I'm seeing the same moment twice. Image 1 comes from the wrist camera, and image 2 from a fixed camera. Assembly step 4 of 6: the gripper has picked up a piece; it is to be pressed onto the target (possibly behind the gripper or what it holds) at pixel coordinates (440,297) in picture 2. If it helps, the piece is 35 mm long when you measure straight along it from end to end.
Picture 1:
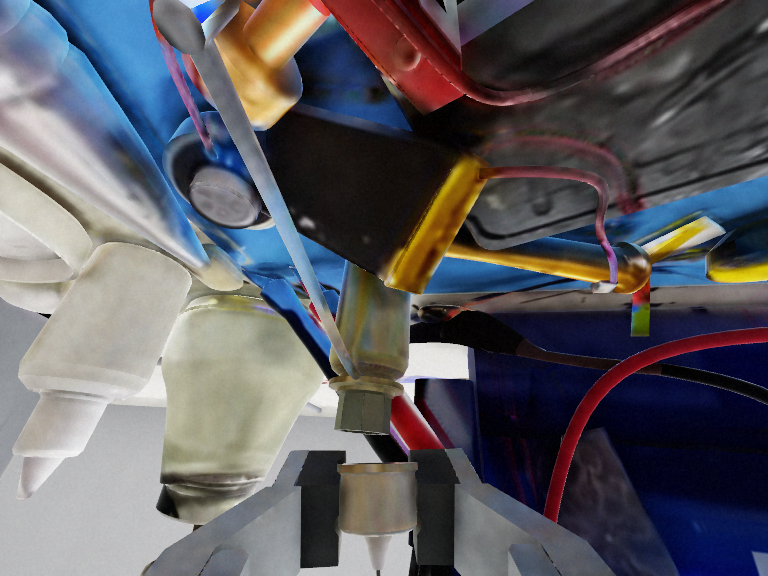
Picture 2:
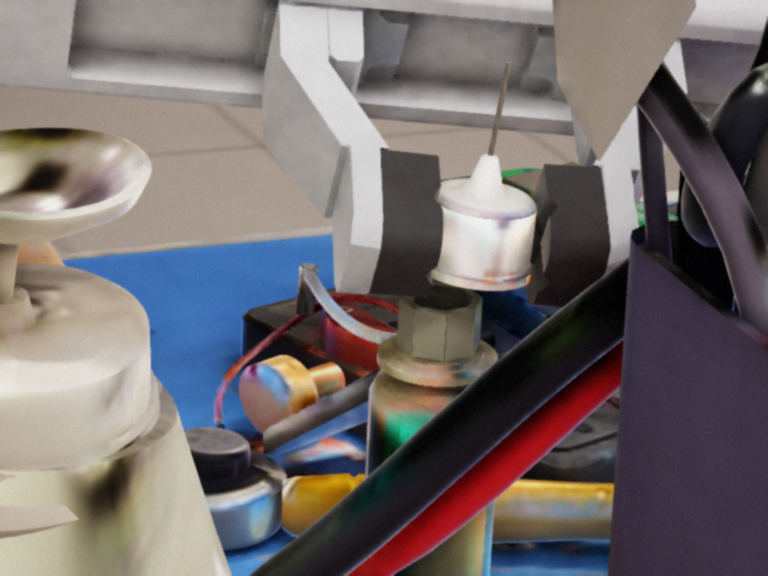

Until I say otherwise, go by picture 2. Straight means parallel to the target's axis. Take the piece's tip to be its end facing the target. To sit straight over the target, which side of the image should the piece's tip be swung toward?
Right

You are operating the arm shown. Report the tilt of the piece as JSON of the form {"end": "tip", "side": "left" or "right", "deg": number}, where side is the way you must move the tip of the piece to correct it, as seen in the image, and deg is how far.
{"end": "tip", "side": "right", "deg": 5}

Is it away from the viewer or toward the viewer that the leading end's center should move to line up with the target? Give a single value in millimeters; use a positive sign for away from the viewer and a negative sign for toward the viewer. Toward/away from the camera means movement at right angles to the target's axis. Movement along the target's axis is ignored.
1.9

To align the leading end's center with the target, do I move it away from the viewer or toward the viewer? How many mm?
away, 1.9 mm

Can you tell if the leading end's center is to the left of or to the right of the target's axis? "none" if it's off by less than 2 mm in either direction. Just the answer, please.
right
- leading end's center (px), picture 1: (377,463)
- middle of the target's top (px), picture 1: (361,432)
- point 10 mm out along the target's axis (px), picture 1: (357,480)
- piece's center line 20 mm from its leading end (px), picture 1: (378,573)
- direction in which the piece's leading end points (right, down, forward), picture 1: [-0.02, -0.87, 0.50]
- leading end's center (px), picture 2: (472,267)
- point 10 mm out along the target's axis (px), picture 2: (444,240)
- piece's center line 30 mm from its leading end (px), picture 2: (500,92)
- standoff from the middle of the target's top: 6.4 mm
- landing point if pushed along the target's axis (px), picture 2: (470,303)
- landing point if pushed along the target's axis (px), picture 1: (379,434)
